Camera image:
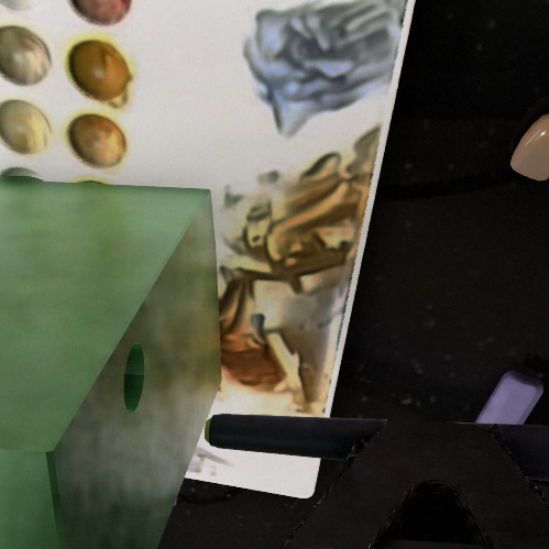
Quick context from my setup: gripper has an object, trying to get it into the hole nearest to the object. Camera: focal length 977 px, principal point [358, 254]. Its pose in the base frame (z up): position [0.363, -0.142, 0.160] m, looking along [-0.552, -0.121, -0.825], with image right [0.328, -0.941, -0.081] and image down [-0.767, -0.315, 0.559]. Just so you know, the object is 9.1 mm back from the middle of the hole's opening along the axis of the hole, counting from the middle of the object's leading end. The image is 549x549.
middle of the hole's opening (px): [134, 378]
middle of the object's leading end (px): [206, 429]
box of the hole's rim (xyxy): [123, 343, 144, 412]
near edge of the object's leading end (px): [203, 430]
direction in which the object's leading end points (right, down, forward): [-1.00, -0.05, 0.07]
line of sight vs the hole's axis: 74.0°
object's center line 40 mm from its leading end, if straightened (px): [487, 447]
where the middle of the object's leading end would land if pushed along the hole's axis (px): [144, 426]
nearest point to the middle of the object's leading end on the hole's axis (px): [199, 381]
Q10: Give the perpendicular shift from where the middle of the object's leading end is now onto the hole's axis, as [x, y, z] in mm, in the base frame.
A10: [9.4, 3.2, 0.9]
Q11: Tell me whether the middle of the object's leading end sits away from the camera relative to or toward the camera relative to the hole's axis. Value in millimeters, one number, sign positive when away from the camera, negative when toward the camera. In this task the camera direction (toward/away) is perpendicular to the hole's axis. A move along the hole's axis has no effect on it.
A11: +7
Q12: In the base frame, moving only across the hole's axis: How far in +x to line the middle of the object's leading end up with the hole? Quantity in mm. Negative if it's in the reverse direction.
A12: +9
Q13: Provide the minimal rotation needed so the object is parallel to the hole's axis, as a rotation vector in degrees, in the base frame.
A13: [1, 0, 0]
